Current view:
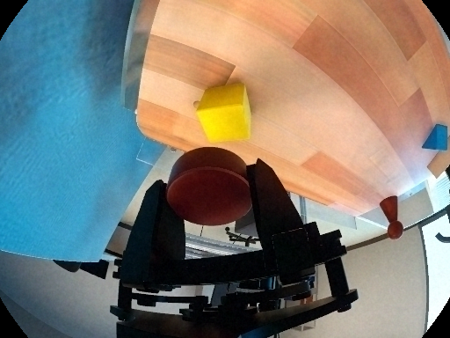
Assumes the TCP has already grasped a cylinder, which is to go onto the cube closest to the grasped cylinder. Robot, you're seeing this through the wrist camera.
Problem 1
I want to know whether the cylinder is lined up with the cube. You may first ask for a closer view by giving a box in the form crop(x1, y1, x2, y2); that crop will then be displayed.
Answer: crop(140, 90, 310, 260)
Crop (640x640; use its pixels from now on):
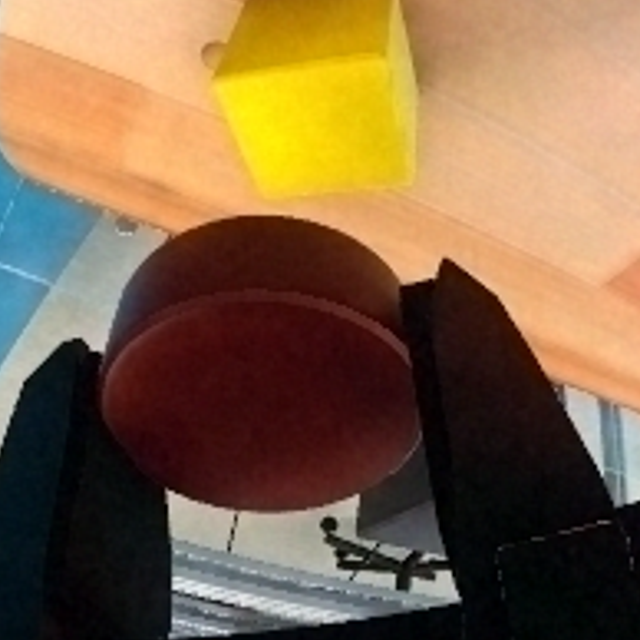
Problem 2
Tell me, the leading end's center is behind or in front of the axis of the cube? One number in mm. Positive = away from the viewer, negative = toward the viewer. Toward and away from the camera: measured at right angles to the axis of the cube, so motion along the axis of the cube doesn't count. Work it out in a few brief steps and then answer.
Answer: Leading end at (265,336), cube at (315,135)
Gap along the axis ≈ 37.9 mm
Pushed straight on, it lands at (303,154)
Its miss has a component of 20.9 px away from the viewer
Scale that way ≈ 4.27 px/mm
Offset = 20.9 / 4.27 = 4.9 mm
=> +4.9
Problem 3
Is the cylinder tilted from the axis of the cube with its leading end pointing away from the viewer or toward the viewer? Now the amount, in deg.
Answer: Away, 16°
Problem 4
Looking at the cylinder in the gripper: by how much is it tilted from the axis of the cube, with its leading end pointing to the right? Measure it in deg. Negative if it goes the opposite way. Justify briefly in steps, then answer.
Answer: Leading end at (265,336)
10 mm back along its center line: (263,388)
If it were straight, that would be at (253,399)
The difference has a component of 8.1 px to the right
At about 7.57 px/mm, that's 8.1 / 7.57 = 1.1 mm
Its rear end leans asin(1.1 / 10) = 6° that way, so its leading end points to the left
=> -6
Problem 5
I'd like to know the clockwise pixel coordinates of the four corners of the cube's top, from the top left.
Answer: (207,80), (384,54), (413,187), (261,201)
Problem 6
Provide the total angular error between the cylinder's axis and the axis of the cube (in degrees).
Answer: 17°
